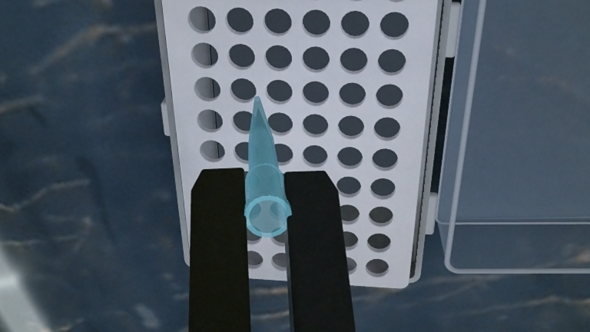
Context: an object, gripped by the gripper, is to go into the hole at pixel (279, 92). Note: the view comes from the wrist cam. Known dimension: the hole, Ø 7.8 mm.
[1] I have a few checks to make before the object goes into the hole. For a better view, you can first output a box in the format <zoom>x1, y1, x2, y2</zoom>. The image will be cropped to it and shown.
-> <zoom>200, 50, 330, 180</zoom>
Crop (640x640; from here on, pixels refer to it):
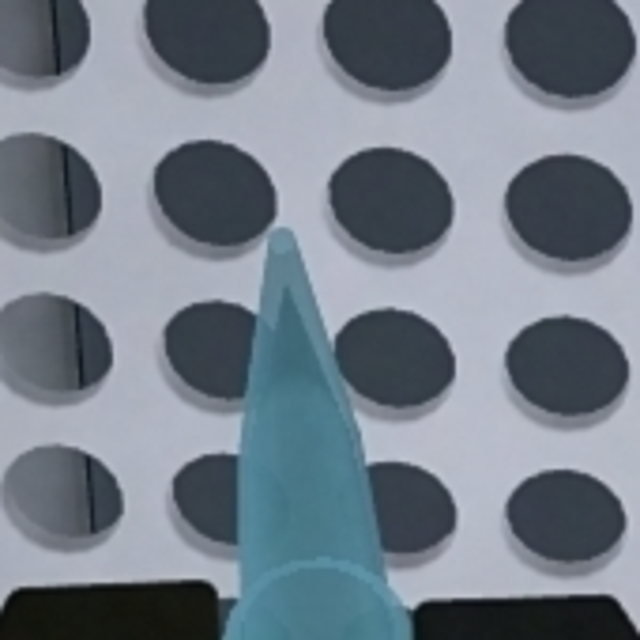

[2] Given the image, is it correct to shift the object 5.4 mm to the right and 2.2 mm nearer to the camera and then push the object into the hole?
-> Not yet. Tilt the object's rear end 8.3 degrees to the left and 9.8 degrees further from the camera, pivoting on its leading end. Then make that move, and guide it straight in.
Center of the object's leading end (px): x=281, y=239
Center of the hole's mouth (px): x=388, y=208
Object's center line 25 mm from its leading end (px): x=296, y=400
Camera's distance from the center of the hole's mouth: 20.1 cm
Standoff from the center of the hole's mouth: 3.8 mm
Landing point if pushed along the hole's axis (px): x=291, y=211
